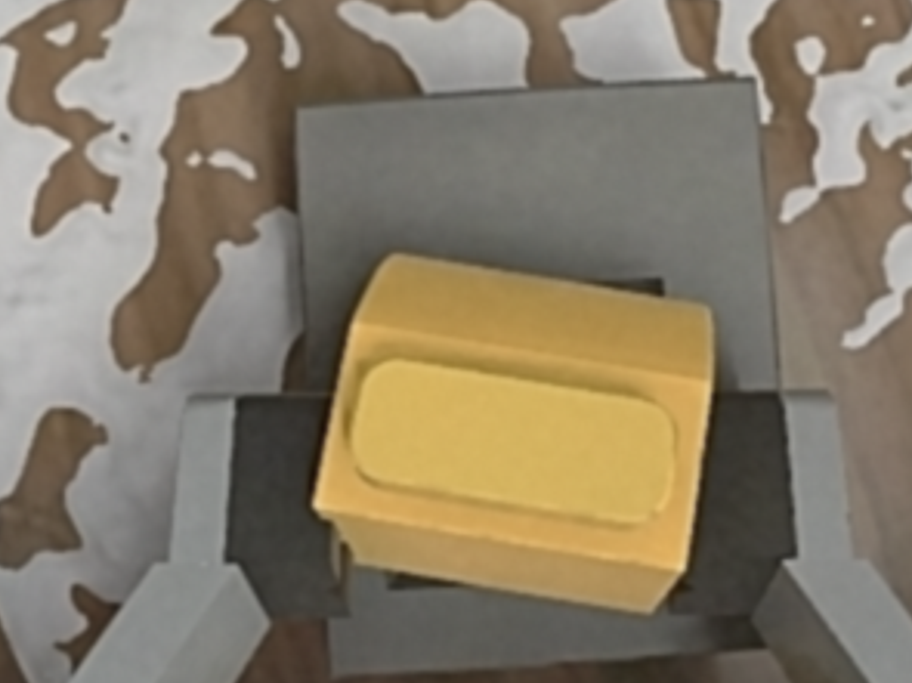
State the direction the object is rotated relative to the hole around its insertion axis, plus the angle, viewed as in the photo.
clockwise, 14°
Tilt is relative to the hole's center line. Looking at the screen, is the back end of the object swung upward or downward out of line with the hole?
upward
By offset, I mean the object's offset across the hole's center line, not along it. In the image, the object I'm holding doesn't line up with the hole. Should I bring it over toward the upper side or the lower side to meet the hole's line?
upper
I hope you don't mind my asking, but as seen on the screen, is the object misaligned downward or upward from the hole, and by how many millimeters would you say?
Downward, 1 mm
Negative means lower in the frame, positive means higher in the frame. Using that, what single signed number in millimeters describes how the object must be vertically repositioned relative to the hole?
+1 mm
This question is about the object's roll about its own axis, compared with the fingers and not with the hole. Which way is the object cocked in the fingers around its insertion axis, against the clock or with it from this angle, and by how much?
With the clock, 10°
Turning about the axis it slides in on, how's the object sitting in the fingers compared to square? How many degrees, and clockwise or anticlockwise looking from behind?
10 degrees clockwise
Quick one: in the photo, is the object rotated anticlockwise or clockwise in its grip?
It's rotated clockwise in its grip.
